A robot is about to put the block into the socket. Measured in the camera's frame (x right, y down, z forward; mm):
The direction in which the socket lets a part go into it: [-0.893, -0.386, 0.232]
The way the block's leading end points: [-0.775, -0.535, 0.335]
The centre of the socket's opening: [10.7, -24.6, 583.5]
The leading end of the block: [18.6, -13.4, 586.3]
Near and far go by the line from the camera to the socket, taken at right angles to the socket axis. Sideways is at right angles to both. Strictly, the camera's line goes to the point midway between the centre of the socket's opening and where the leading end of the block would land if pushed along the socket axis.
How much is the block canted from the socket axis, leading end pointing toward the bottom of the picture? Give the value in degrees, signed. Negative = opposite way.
-10

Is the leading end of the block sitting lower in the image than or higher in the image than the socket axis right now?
Lower

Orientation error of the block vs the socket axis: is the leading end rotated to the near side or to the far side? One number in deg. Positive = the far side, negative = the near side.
+7

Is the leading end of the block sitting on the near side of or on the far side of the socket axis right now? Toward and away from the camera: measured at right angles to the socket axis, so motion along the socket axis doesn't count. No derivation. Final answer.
Far side
